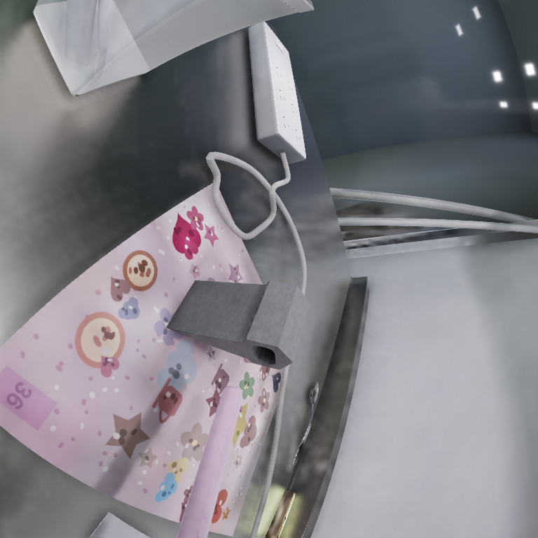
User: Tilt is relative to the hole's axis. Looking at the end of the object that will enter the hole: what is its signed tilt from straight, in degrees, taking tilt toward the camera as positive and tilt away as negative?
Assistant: -19°
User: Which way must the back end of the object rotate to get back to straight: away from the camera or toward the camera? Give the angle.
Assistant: Away from the camera, 19°
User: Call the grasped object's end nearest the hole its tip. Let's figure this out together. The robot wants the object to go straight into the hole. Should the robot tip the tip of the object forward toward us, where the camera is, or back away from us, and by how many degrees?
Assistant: Forward toward us, 19 degrees.
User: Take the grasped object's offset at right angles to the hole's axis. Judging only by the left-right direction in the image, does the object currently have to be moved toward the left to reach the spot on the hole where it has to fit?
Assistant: No
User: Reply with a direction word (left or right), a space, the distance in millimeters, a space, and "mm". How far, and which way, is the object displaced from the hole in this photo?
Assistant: left 7 mm
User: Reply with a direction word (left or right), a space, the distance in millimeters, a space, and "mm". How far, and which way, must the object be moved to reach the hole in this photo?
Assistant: right 7 mm
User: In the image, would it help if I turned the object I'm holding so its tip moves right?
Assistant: Yes
